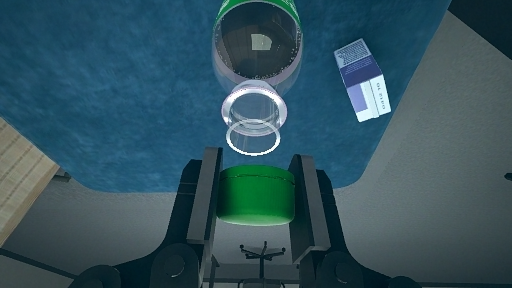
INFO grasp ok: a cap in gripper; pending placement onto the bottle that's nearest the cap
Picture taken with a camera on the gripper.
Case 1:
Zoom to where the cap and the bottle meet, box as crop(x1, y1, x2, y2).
crop(140, 80, 330, 270)
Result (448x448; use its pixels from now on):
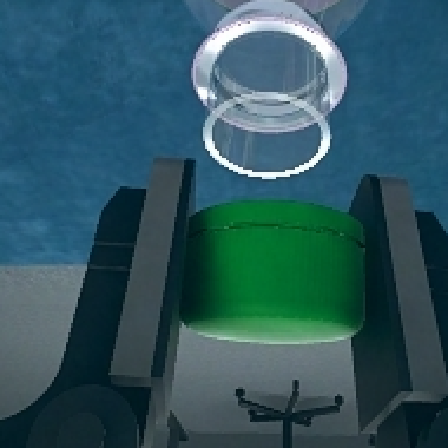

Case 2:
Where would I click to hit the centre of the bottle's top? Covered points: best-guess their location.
(266, 138)

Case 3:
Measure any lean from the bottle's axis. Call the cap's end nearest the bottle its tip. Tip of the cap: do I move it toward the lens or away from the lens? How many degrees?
Away from the lens, 15°

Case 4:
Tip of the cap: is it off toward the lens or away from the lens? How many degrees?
Toward the lens, 15°

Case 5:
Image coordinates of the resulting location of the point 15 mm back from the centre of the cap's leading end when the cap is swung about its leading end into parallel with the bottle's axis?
(272, 312)

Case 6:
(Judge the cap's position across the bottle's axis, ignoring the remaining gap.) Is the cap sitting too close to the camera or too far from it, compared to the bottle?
Too far

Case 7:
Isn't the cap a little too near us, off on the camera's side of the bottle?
No

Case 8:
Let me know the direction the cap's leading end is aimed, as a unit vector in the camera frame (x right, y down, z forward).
[0.03, -0.90, 0.43]

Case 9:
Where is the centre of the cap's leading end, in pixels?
(274, 230)

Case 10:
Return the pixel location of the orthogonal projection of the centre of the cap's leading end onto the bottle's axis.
(262, 225)

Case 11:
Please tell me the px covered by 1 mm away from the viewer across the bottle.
3.4

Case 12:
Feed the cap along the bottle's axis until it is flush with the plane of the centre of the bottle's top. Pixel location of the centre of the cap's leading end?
(277, 144)
